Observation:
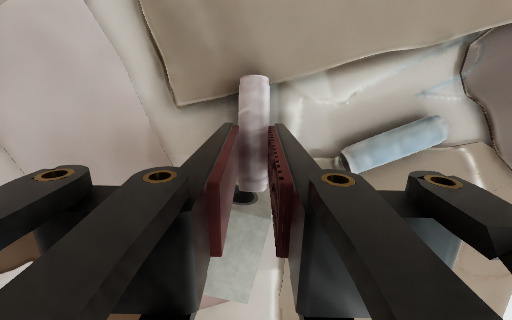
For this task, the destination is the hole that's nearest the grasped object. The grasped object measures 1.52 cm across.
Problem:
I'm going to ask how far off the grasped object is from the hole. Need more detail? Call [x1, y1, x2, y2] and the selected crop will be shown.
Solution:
[170, 70, 330, 230]
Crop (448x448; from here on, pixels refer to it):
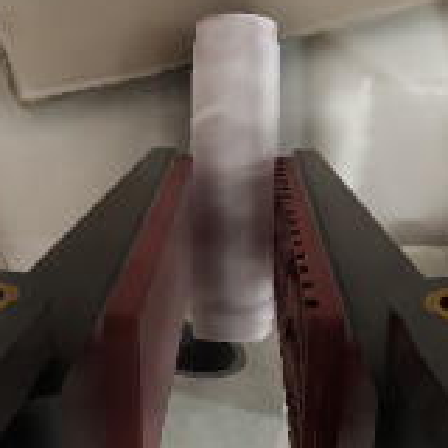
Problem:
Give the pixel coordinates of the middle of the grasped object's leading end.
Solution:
(231, 335)
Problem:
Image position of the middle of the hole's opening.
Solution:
(190, 347)
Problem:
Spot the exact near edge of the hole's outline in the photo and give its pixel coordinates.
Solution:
(184, 370)
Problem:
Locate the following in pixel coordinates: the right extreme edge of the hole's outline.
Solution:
(236, 357)
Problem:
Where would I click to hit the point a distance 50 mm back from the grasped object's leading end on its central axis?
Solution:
(236, 51)
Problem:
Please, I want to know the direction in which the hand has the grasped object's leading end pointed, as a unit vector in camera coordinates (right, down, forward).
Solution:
[-0.02, 1.00, 0.04]
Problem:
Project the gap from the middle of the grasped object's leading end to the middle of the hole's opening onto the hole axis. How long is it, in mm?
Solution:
3.9 mm
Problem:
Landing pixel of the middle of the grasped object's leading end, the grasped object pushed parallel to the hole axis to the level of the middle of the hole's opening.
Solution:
(227, 354)
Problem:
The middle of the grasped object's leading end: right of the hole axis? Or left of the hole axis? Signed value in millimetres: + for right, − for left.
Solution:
6.6
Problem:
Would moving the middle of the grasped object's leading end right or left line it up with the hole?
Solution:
left
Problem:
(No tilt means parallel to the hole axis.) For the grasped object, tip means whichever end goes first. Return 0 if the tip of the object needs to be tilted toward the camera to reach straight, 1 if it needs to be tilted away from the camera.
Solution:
1
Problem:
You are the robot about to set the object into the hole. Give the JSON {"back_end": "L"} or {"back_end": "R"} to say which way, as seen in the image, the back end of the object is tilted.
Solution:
{"back_end": "L"}
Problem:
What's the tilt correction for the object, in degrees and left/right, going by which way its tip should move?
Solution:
12° left
